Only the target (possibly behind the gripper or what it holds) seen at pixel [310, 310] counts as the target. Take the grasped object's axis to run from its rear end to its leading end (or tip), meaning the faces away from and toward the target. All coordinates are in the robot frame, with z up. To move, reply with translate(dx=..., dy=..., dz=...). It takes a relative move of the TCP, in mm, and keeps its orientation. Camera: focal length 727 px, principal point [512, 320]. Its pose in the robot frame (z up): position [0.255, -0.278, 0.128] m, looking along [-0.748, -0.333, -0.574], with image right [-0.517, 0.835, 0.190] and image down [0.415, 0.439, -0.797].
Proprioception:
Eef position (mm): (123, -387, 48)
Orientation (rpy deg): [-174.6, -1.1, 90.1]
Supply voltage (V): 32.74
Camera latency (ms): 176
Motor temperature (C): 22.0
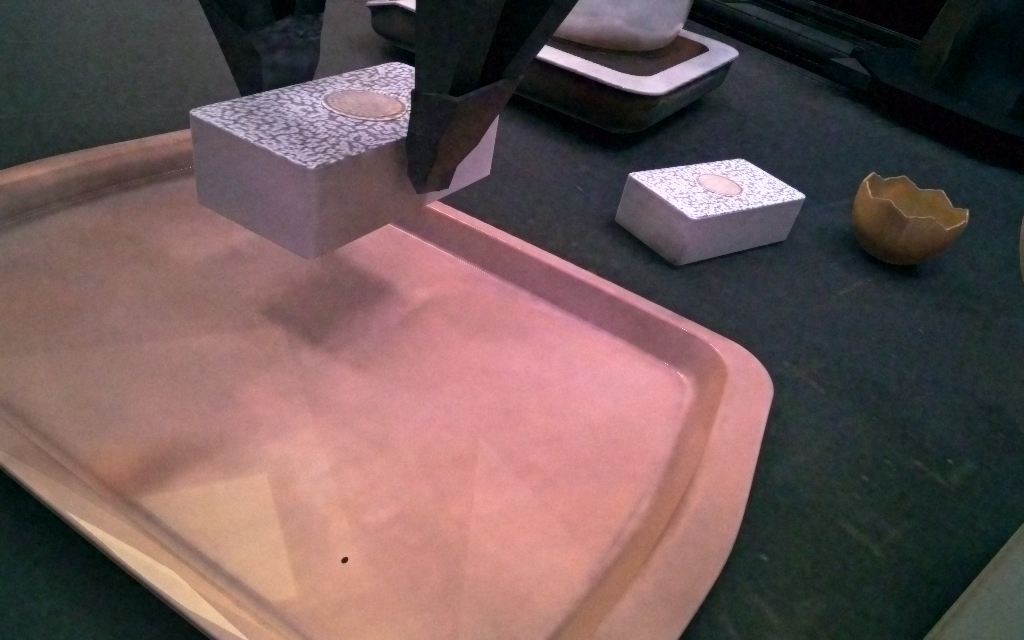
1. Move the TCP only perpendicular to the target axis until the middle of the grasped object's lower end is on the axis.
translate(dx=16, dy=0, dz=0)
